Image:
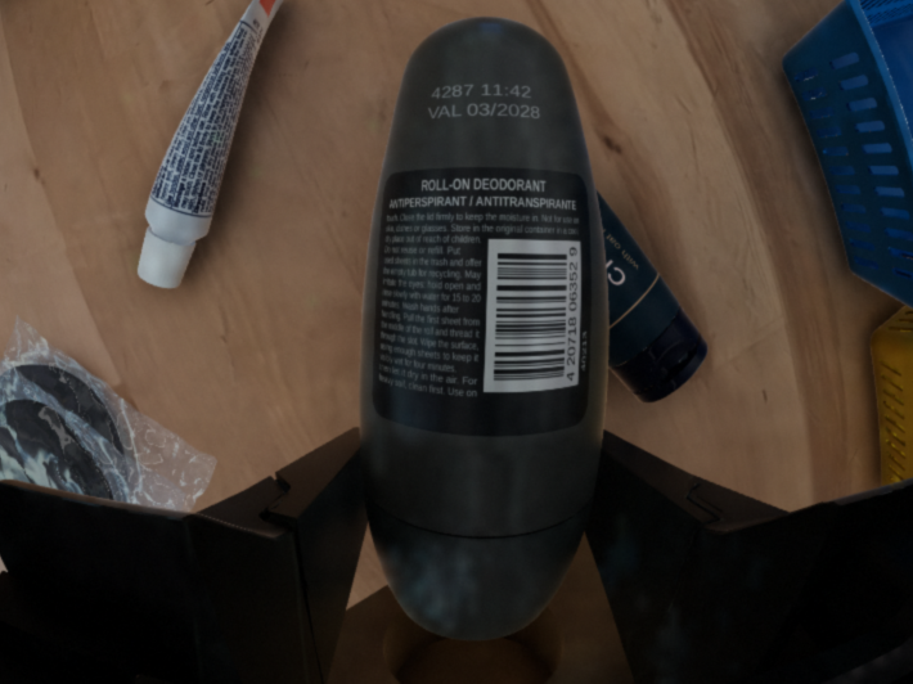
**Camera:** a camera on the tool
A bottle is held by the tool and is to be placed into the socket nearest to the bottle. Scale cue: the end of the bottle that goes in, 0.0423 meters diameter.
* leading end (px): (471, 595)
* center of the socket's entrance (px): (473, 639)
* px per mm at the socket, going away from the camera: 2.8
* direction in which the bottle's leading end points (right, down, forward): [0.00, 0.99, 0.15]
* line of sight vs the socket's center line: 43 degrees
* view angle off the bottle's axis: 50 degrees
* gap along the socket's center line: 18 mm
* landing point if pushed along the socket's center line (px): (472, 649)
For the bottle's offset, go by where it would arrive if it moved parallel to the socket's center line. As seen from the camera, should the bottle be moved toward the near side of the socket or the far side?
far
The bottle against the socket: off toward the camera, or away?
toward the camera
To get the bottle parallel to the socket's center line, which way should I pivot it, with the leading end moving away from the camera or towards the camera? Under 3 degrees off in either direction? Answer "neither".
neither
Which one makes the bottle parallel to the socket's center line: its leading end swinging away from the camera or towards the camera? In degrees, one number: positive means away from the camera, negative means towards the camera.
1
